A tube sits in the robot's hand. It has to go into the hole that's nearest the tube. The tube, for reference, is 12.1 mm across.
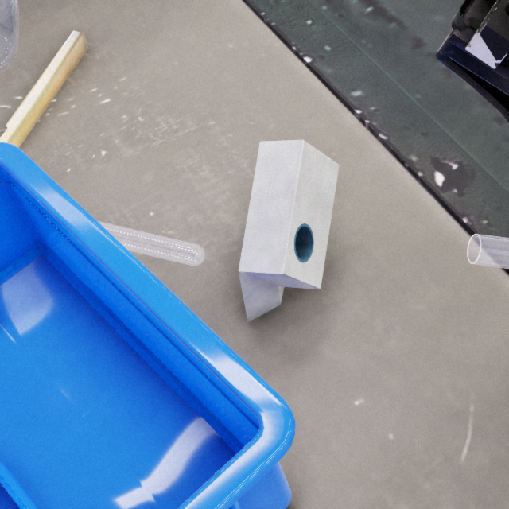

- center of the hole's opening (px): (304, 243)
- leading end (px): (473, 248)
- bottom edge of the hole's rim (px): (303, 260)
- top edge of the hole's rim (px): (304, 226)
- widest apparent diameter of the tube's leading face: 30 px
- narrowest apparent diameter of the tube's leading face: 13 px
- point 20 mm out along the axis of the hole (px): (343, 244)
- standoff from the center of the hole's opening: 78.2 mm
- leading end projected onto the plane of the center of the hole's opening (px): (303, 241)
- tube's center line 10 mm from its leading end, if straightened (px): (498, 249)
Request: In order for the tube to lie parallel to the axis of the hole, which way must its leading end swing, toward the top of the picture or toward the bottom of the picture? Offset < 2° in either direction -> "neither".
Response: down
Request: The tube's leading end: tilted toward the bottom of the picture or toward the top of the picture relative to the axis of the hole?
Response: up
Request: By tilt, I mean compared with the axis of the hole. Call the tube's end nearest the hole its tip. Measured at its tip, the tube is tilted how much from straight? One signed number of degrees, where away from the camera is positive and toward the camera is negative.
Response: +6°
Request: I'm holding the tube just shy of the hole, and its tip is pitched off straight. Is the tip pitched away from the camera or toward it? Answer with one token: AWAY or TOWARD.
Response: AWAY
